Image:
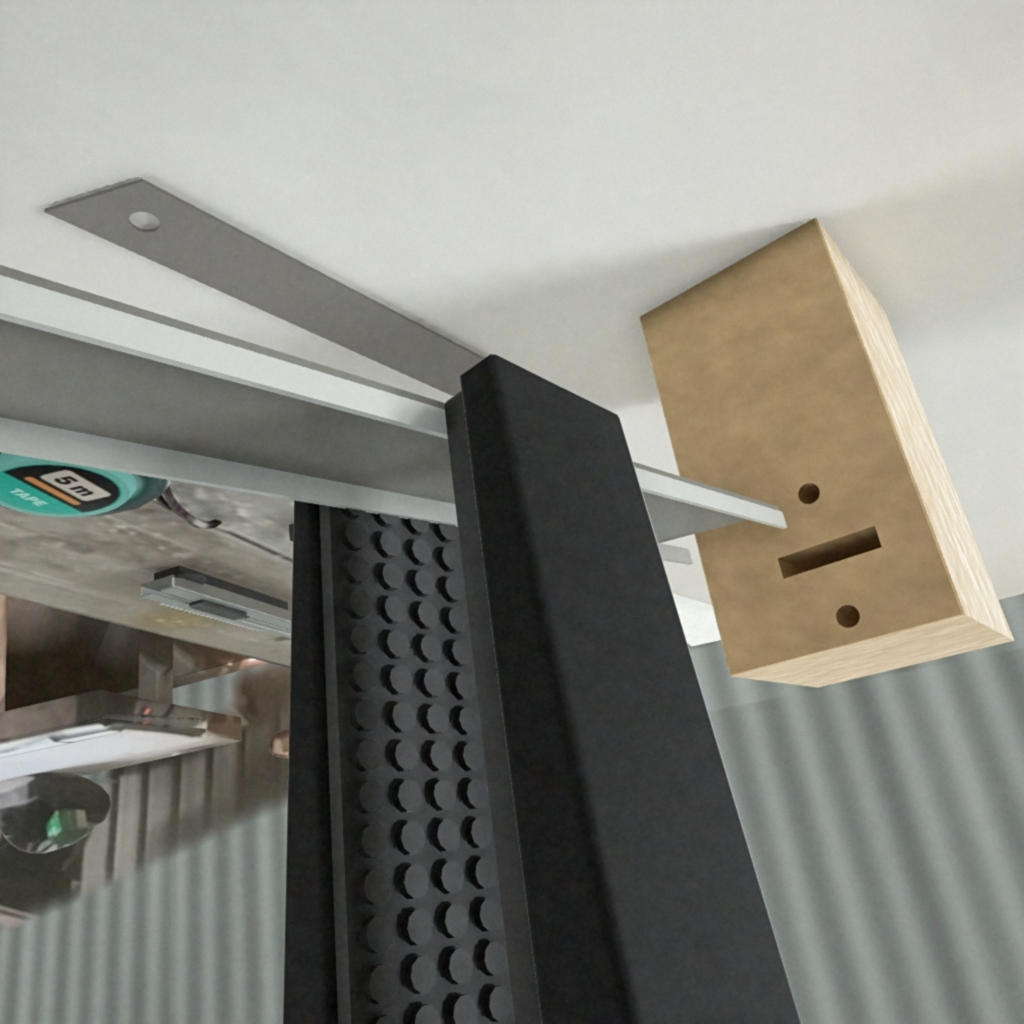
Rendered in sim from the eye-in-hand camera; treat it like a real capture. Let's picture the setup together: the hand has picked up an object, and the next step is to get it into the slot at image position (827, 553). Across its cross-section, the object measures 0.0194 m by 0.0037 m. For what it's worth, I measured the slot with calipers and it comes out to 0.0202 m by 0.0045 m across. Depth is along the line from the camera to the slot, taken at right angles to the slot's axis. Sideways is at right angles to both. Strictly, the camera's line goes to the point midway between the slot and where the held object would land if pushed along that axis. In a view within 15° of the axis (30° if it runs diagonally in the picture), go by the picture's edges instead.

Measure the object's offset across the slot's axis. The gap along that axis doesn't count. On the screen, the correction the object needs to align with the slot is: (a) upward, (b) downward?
(a) upward
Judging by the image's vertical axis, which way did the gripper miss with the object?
Down
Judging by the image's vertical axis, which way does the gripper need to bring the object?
Up
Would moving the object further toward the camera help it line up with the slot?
Yes
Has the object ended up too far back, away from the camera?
Yes
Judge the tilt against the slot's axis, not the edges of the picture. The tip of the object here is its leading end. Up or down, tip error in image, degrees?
Up 5°
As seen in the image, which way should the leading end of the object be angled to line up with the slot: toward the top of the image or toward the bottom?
bottom
